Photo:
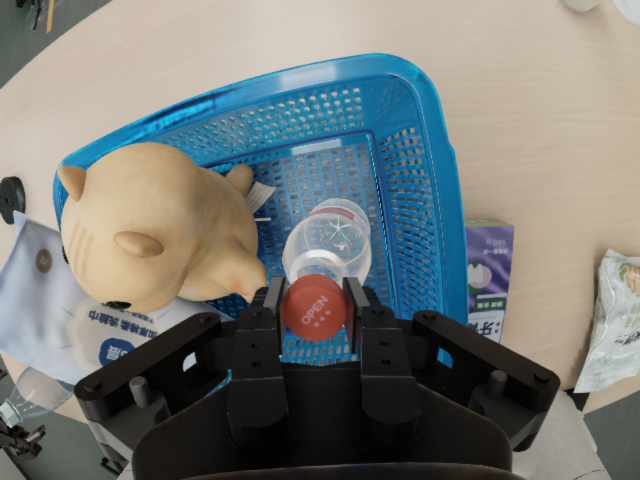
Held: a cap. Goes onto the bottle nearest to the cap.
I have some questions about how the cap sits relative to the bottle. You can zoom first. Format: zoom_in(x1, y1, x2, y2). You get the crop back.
zoom_in(270, 210, 400, 340)
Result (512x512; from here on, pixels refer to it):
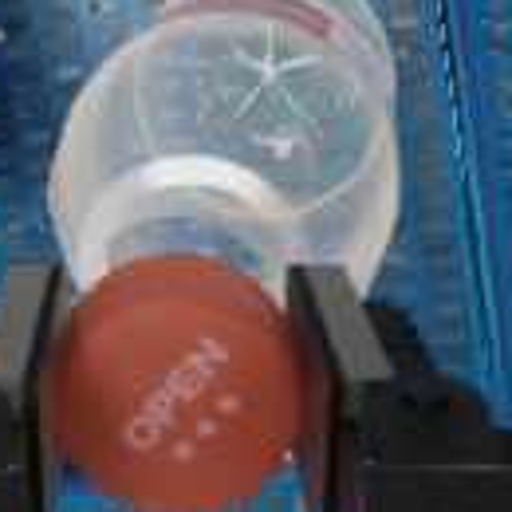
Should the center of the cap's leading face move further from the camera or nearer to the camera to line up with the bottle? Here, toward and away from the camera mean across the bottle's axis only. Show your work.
Leading end at (177, 362), bottle at (193, 270)
Gap along the axis ≈ 18.2 mm
Pushed straight on, it lands at (196, 308)
Its miss has a component of 34.3 px further from the camera
Scale that way ≈ 6.78 px/mm
Offset = 34.3 / 6.78 = 5.1 mm
So: nearer
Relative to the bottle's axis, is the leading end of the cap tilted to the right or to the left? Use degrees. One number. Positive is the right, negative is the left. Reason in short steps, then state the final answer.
Leading end at (177, 362)
10 mm back along its center line: (178, 395)
If it were straight, that would be at (164, 397)
The difference has a component of 12.5 px to the right
At about 8.61 px/mm, that's 12.5 / 8.61 = 1.5 mm
Its rear end leans asin(1.5 / 10) = 9° that way, so its leading end points to the left
So: -9
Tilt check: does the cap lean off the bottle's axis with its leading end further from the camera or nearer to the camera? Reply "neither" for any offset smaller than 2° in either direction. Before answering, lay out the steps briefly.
Leading end at (177, 362)
10 mm back along its center line: (178, 395)
If it were straight, that would be at (164, 397)
The difference has a component of 5.9 px nearer to the camera
At about 7.61 px/mm, that's 5.9 / 7.61 = 0.8 mm
Its rear end leans asin(0.8 / 10) = 5° that way, so its leading end points further from the camera
So: further
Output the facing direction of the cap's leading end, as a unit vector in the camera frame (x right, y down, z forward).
[-0.03, -0.20, 0.98]
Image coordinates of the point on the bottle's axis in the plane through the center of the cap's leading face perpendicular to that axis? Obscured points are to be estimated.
(173, 321)
